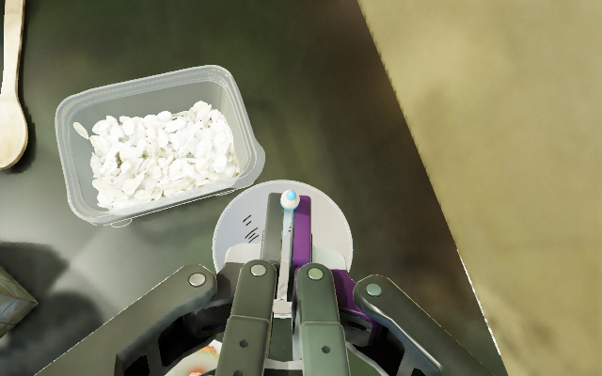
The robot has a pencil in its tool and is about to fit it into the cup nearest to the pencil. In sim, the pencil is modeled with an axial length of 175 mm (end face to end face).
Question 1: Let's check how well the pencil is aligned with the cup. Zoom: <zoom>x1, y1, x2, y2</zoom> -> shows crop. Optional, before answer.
<zoom>130, 70, 420, 360</zoom>
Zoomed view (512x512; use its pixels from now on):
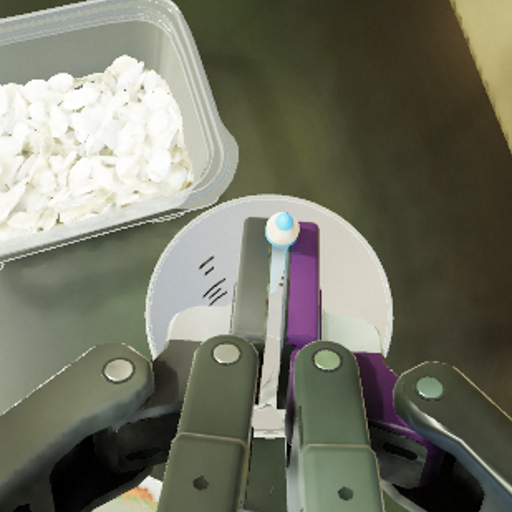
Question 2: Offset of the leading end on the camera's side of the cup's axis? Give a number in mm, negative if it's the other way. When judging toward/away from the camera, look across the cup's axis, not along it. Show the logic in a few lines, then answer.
Leading end at [268, 285], cup at [270, 309]
Gap along the axis ≈ 0.6 mm
Pushed straight in, it lands at [268, 285]
Its miss has a component of 23.2 px away from the camera
Scale that way ≈ 2.44 px/mm
Offset = 23.2 / 2.44 = 9.5 mm
So: -9.5
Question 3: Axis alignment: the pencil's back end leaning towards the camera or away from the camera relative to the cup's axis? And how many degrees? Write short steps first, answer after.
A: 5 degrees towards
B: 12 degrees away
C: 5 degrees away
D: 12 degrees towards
If it were straight, the pencil would be seen about 16° from end-on
It's seen about 4° from end-on
Its back end leans 16 - 4 = 12° towards the camera, so its leading end points away from the camera
So: D
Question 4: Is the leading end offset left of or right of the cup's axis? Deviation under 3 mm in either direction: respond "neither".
neither
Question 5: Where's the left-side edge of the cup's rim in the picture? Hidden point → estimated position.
[151, 294]
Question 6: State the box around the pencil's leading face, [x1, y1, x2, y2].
[260, 276, 277, 293]
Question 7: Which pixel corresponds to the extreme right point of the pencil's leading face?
[277, 286]
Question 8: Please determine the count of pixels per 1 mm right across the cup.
2.5
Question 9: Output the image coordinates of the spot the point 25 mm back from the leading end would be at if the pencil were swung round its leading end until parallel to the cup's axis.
[271, 266]
